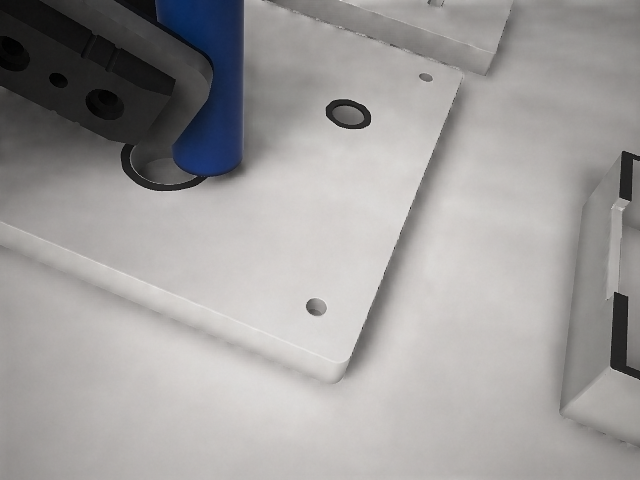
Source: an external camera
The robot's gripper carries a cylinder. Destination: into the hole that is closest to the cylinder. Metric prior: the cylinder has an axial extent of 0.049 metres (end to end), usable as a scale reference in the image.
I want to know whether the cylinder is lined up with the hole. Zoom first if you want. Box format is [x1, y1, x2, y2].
[20, 0, 350, 330]
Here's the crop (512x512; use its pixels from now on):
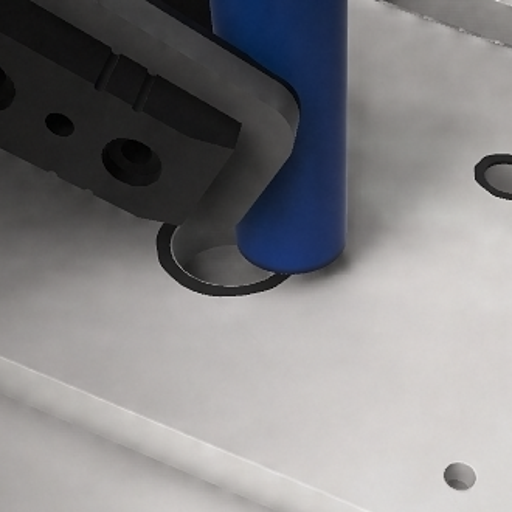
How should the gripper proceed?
Tilt the cylinder's top 3° right, pivoting on its leading end. Shift the cylinder 8.8 mm left and 1.5 mm farther from the camera. Then guide it straight in.
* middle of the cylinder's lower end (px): (292, 239)
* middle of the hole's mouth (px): (231, 244)
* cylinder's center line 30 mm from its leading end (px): (282, 55)
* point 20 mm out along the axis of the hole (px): (226, 132)
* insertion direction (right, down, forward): [-0.16, 0.64, 0.76]
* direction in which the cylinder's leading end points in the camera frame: [-0.10, 0.66, 0.75]
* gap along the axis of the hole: 2.6 mm
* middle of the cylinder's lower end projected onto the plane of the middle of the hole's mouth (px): (291, 252)
